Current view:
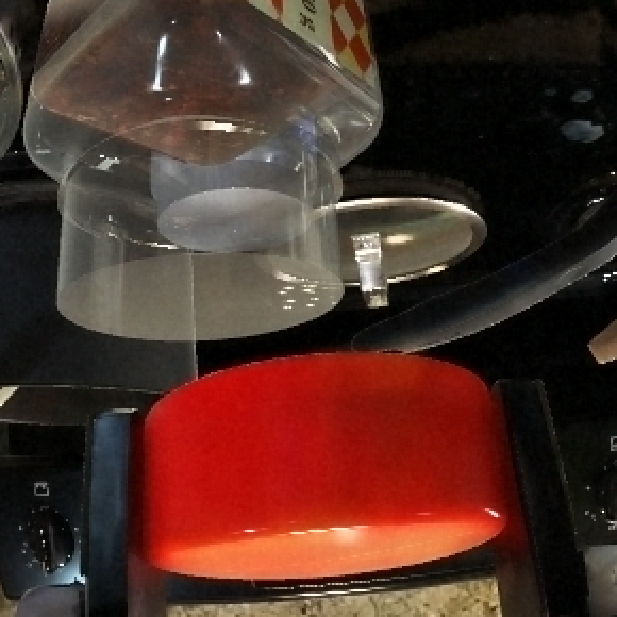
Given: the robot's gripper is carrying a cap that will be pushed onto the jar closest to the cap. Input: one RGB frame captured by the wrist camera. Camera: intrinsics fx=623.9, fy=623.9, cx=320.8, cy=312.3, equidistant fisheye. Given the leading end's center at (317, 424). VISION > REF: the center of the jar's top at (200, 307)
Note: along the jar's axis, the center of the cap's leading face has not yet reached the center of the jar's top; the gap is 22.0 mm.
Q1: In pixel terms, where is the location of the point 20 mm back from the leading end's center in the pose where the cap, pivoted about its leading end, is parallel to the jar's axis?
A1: (328, 545)
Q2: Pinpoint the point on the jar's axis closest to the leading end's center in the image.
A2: (206, 433)
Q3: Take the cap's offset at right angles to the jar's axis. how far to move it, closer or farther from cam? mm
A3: farther, 3 mm
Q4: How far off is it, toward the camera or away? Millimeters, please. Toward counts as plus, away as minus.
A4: +3 mm
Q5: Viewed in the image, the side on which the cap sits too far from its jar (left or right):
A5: Right
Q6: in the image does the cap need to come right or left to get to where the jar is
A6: left
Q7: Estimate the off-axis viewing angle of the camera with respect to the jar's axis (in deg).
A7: 73°
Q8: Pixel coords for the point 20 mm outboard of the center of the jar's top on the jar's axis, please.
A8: (205, 421)
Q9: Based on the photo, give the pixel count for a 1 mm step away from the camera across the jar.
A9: 1.7
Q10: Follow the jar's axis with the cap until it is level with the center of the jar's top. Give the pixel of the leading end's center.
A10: (306, 295)
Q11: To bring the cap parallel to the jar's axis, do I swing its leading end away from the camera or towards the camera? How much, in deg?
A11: towards, 14°
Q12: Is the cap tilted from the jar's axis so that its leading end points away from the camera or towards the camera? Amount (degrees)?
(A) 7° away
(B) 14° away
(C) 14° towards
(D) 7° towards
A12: B
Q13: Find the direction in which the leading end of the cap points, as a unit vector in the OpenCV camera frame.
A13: [-0.08, -0.87, 0.49]
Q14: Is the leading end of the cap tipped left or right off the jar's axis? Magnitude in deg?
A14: right, 2°
